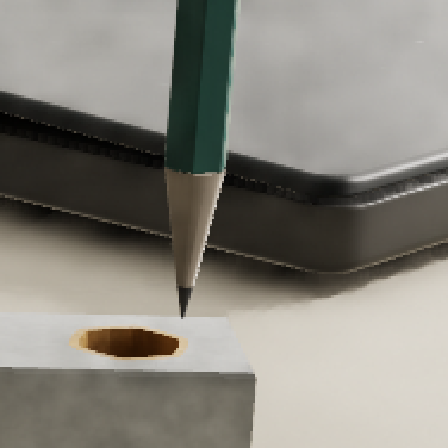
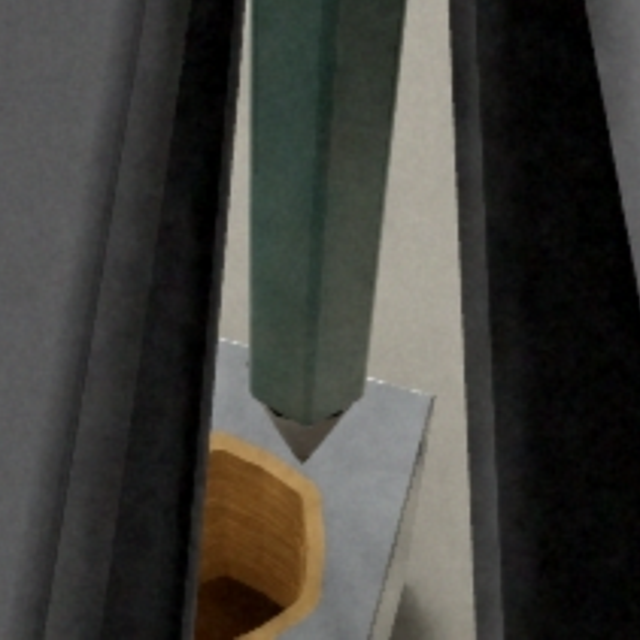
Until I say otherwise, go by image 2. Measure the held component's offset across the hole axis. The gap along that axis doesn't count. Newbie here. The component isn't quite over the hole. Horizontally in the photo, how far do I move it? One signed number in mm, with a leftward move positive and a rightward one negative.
+5.5 mm

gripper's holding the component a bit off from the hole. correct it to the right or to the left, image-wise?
to the left

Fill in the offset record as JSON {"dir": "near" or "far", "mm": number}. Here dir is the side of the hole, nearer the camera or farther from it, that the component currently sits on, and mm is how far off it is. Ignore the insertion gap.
{"dir": "far", "mm": 4.2}
